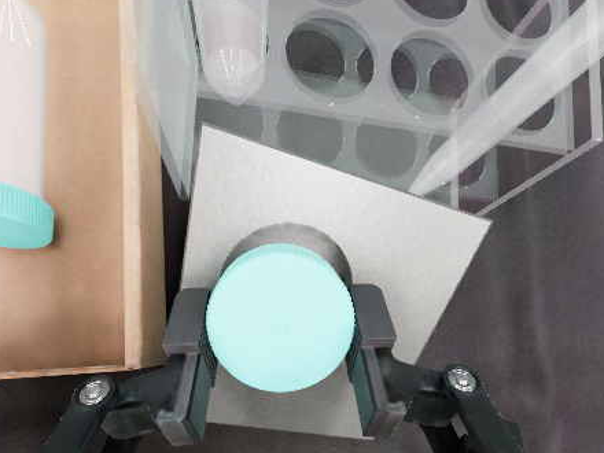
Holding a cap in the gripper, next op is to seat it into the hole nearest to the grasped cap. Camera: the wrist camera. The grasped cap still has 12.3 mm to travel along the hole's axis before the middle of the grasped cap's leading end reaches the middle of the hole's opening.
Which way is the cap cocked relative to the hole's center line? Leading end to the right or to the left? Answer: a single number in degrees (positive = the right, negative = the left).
2.6
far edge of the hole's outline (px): [301, 348]
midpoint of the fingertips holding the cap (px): [280, 320]
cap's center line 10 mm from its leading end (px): [281, 324]
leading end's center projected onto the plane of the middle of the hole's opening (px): [276, 295]

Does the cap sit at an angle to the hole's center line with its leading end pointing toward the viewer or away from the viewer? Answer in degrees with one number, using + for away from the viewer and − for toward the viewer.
9.2

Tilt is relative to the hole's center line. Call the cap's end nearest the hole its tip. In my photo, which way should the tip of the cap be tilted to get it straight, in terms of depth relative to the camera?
Toward the camera
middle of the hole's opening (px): [287, 293]
